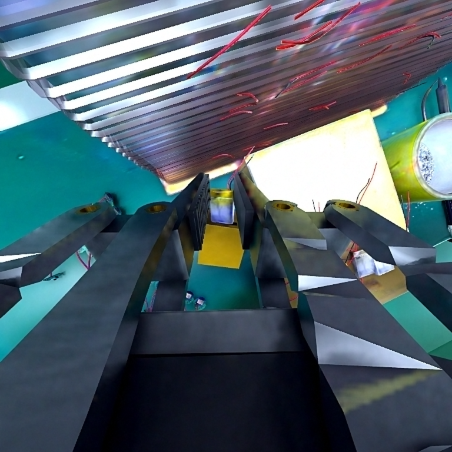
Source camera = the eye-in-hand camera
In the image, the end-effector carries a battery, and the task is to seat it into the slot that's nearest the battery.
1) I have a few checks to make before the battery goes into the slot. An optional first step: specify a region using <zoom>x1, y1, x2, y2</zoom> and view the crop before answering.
<zoom>160, 130, 280, 250</zoom>
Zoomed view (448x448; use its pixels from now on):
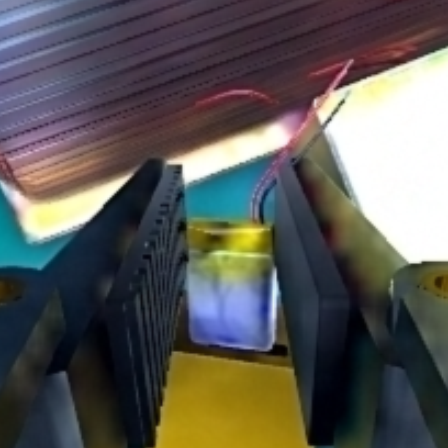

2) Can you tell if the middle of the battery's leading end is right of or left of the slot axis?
Left

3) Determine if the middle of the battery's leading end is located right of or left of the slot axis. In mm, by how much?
Left, 3 mm

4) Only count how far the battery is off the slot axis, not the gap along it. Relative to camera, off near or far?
Near

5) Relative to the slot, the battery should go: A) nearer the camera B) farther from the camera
B

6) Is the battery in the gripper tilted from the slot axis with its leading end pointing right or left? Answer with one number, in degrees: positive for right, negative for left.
10

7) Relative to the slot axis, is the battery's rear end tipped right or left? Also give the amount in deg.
Left, 10°

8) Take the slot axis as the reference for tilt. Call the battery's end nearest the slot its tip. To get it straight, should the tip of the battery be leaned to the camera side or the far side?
Lean it 2° to the camera side.

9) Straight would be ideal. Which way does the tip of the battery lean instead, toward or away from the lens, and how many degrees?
Away from the lens, 2°

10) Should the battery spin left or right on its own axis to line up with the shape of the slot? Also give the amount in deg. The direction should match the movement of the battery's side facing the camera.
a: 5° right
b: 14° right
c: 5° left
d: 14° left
b

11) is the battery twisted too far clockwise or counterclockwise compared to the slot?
clockwise

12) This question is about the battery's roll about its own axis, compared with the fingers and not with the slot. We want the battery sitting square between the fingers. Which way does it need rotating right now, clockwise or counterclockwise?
It needs rotating counterclockwise, by 15°.

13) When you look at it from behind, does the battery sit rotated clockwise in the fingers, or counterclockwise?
clockwise

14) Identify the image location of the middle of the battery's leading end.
x=232, y=343

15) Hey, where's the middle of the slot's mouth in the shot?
x=245, y=345

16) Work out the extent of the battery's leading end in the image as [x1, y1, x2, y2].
[189, 334, 275, 352]

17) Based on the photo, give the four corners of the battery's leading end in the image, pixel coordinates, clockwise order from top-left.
x=196, y=334, x=275, y=342, x=271, y=352, x=189, y=344

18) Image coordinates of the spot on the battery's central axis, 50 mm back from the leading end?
x=228, y=112

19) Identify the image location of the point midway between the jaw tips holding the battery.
x=230, y=214

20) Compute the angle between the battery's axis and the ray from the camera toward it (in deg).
63°

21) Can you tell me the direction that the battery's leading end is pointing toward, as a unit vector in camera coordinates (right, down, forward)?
[0.01, 0.88, 0.48]

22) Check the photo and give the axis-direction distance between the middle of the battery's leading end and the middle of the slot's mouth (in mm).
2 mm

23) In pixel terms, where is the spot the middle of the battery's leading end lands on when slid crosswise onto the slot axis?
x=247, y=339

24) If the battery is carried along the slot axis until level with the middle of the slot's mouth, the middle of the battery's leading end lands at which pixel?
x=231, y=349
